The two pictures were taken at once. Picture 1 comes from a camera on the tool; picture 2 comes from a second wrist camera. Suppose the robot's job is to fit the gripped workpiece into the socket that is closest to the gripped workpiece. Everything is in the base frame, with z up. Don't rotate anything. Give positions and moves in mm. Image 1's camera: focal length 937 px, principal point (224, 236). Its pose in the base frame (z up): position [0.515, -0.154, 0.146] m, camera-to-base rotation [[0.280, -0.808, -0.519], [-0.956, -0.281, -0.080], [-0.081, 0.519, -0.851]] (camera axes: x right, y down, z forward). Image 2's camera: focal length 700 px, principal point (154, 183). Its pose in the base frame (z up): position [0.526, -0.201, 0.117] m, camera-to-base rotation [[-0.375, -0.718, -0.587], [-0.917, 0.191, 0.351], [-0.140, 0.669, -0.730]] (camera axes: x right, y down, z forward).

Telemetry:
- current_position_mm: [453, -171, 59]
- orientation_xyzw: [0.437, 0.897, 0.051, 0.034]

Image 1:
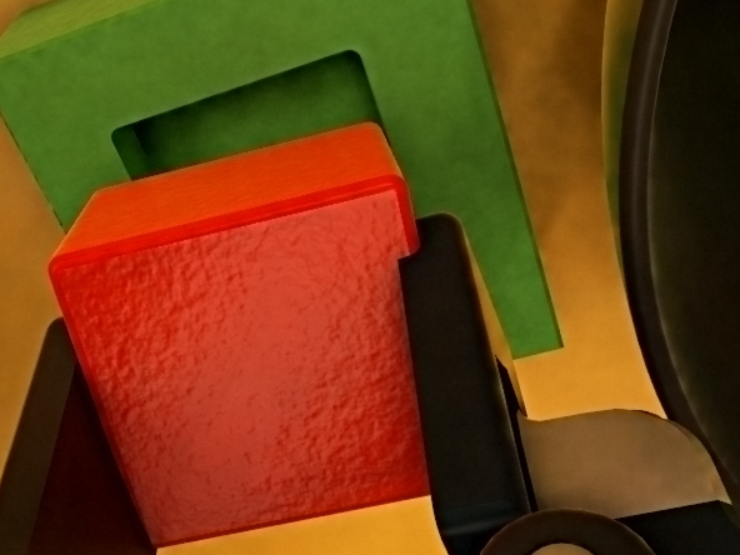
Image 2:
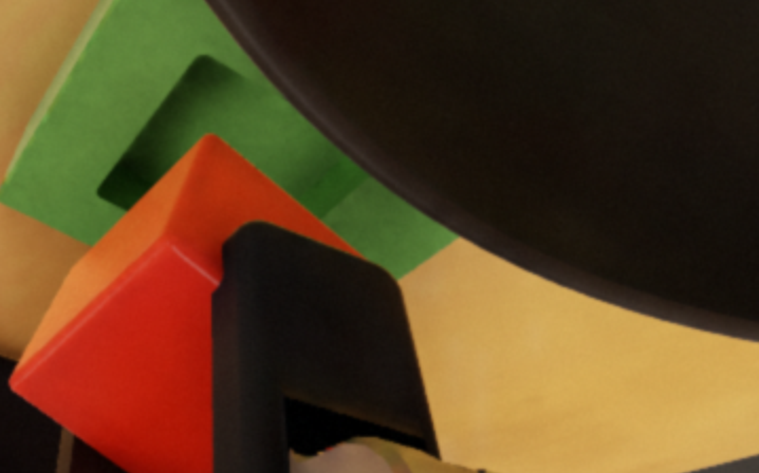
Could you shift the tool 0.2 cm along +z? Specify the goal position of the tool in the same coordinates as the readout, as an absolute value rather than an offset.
[453, -171, 61]
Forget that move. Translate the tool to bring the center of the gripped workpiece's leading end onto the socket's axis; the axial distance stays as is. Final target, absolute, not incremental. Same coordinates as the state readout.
[453, -171, 59]
